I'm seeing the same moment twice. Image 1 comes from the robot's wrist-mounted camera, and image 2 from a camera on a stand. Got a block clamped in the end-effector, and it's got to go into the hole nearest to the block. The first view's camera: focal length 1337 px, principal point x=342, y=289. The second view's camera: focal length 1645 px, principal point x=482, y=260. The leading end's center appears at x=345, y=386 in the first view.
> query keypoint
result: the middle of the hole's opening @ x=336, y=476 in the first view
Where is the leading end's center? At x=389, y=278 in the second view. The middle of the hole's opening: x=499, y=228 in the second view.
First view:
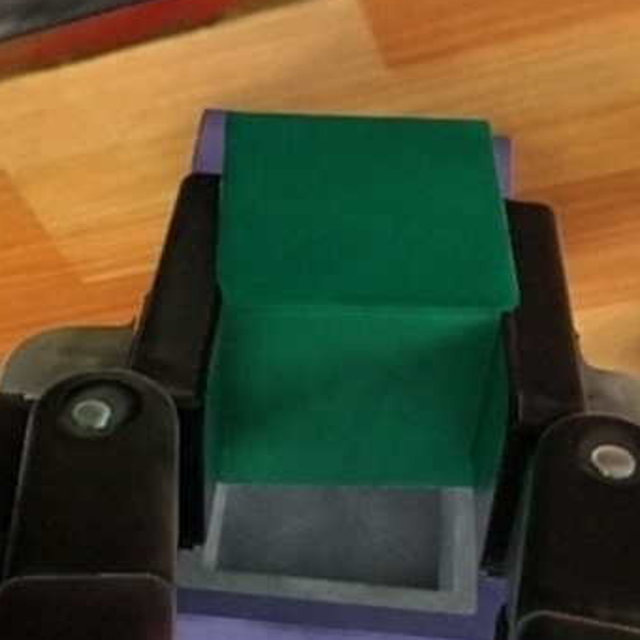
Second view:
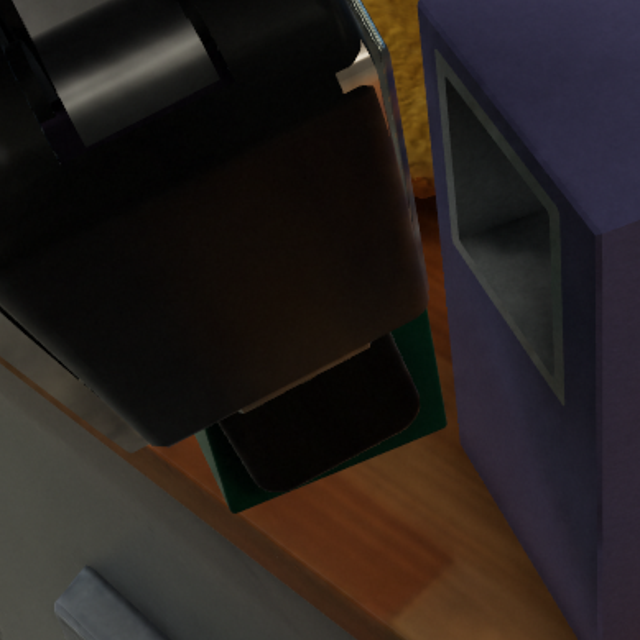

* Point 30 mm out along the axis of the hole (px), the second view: x=282, y=307

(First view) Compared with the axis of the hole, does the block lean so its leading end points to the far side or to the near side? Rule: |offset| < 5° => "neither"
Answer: neither
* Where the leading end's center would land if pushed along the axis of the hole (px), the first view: x=338, y=465
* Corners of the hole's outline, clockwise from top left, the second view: x=444, y=74, x=549, y=213, x=554, y=380, x=458, y=240

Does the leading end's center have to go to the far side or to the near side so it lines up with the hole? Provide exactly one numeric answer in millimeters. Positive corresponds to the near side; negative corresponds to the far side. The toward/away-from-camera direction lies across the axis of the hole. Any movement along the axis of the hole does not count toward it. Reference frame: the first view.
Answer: +1.8

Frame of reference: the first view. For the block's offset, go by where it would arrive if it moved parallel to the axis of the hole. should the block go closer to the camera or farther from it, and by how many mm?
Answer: closer to the camera, 1.8 mm
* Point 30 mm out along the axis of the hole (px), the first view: x=352, y=316
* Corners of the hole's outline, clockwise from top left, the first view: x=233, y=373, x=457, y=395, x=453, y=592, x=200, y=568
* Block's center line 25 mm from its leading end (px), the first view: x=360, y=232
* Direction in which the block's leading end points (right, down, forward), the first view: [-0.06, 0.70, 0.72]

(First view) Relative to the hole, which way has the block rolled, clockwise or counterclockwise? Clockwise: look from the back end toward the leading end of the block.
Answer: Counterclockwise

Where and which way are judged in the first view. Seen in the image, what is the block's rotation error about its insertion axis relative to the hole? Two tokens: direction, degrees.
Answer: anticlockwise 6
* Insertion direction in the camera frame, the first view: [-0.06, 0.68, 0.73]
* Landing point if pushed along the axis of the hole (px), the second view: x=500, y=237
